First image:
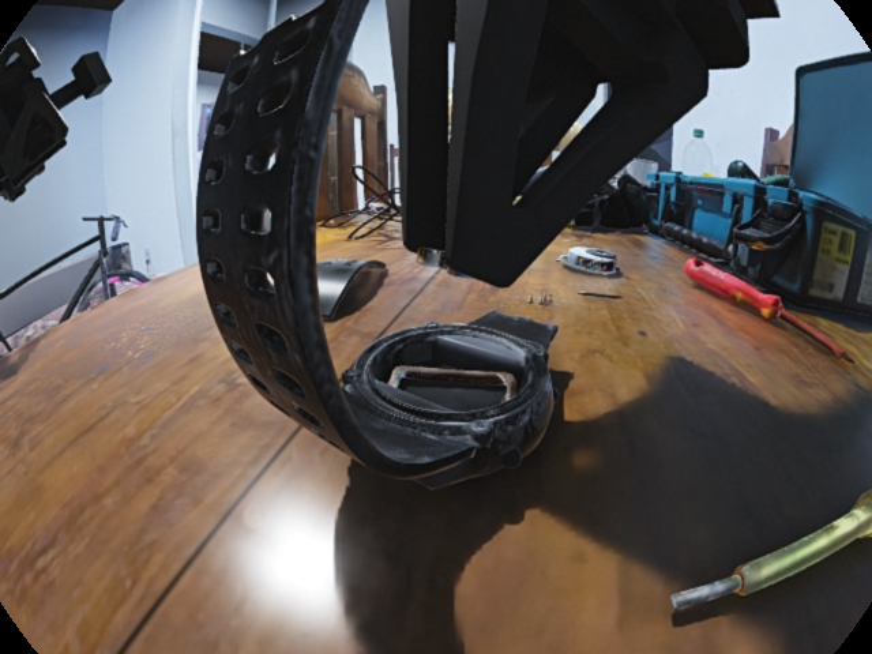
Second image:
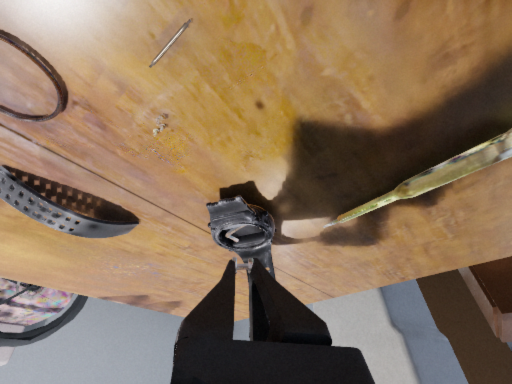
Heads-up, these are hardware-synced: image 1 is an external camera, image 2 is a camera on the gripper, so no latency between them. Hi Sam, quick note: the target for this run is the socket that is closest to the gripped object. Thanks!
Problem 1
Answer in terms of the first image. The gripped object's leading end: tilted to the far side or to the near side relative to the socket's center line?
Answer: near side

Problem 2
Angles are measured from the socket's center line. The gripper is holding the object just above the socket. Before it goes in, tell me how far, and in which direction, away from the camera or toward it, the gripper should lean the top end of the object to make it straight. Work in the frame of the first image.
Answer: 9.9 degrees, toward the camera

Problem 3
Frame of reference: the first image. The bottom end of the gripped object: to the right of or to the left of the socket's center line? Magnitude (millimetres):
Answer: right, 1.3 mm

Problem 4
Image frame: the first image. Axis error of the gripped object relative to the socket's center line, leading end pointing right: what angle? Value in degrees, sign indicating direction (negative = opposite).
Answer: -11.0

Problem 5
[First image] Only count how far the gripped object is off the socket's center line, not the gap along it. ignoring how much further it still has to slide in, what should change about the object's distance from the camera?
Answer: make it closer
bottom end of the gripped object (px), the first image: (459, 273)
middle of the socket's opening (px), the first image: (451, 363)
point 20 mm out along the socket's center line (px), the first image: (452, 278)
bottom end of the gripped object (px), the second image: (242, 263)
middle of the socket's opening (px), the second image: (242, 237)
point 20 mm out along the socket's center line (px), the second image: (243, 263)
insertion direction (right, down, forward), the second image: [-0.04, -0.77, 0.63]
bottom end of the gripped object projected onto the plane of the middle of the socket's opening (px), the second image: (242, 236)
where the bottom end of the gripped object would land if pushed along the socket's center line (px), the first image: (457, 360)
